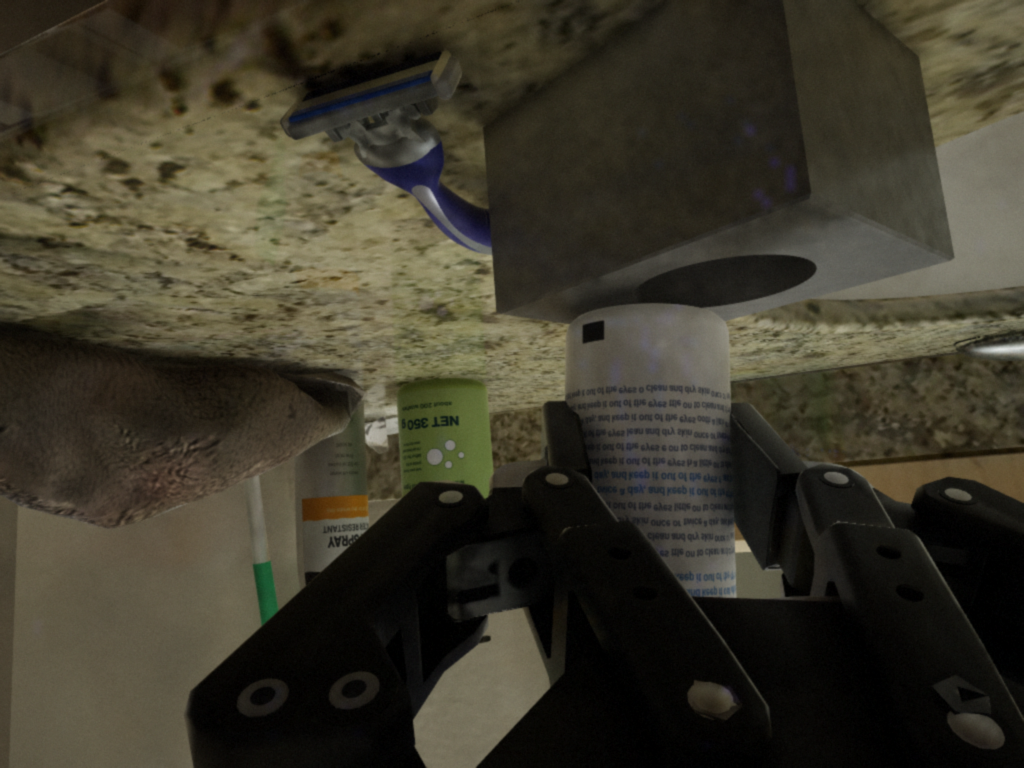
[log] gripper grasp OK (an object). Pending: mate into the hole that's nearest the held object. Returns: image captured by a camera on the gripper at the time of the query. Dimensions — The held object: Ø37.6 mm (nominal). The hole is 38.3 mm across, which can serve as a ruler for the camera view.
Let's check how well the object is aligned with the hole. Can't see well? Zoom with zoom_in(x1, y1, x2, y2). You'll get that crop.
zoom_in(440, 180, 930, 670)
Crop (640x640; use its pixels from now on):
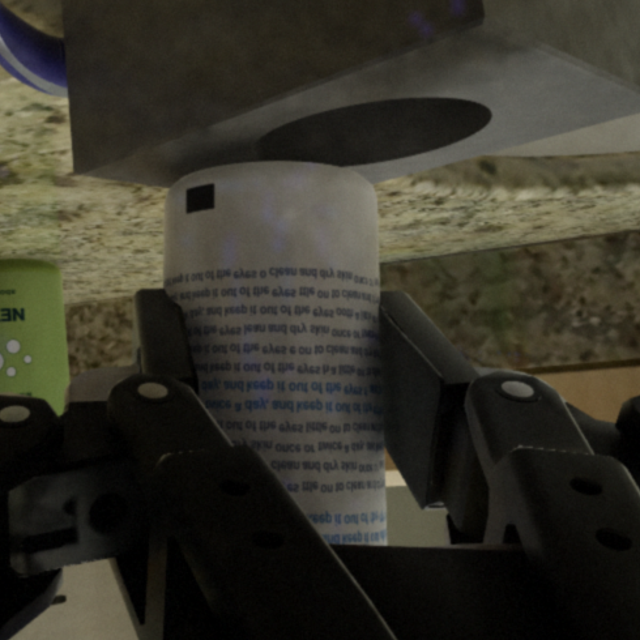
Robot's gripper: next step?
Tilt the object's back end 5.2° right, pivoting on its leading end. Shift the object 17.7 mm right and 10.2 mm closer to the camera. Then push it straight in.
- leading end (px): [268, 183]
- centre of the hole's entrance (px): [368, 136]
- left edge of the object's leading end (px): [171, 187]
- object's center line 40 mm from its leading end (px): [270, 407]
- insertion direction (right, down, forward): [-0.07, -0.98, 0.16]
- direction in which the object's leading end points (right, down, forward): [0.02, -0.99, 0.16]
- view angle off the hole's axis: 74.9°
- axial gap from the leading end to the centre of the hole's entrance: 3.3 mm
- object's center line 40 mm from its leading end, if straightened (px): [291, 406]
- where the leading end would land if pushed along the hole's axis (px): [266, 165]
